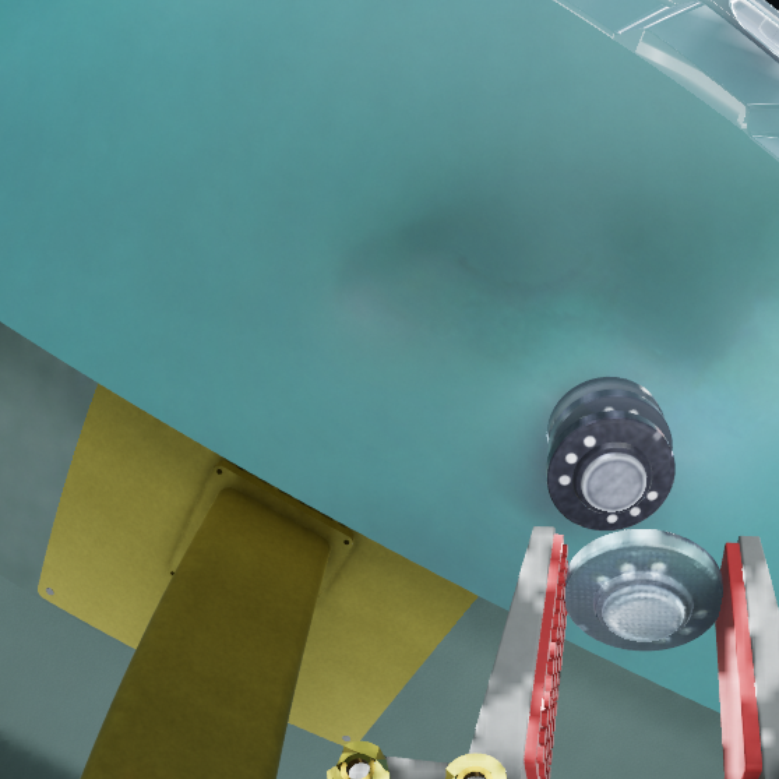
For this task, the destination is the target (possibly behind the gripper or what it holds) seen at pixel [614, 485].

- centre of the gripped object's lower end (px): (643, 585)
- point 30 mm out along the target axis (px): (635, 547)
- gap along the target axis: 39 mm
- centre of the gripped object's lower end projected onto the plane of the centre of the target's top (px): (615, 498)
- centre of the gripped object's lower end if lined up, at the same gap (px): (643, 571)

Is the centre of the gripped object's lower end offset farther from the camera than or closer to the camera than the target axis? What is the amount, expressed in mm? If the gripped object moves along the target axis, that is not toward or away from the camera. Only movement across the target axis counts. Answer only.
4 mm farther

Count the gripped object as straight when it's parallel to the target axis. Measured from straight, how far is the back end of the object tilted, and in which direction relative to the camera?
6°, away from the camera

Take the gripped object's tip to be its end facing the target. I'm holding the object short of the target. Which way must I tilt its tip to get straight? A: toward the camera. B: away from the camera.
B

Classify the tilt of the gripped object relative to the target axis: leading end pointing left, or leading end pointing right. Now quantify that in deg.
14° right

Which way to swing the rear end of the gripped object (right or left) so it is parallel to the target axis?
right
